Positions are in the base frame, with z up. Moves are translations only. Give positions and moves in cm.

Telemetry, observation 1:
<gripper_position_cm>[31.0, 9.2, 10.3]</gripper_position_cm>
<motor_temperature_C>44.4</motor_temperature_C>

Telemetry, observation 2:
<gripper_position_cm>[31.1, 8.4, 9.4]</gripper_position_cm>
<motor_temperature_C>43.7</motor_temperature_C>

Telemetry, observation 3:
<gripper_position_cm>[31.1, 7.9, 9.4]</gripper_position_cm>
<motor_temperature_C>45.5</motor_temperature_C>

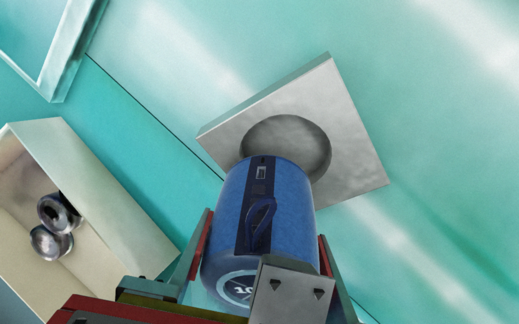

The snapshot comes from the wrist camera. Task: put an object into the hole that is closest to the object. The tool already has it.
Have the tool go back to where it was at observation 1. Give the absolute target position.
[31.0, 9.2, 10.3]
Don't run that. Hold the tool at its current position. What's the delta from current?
[0.0, 0.0, 0.0]
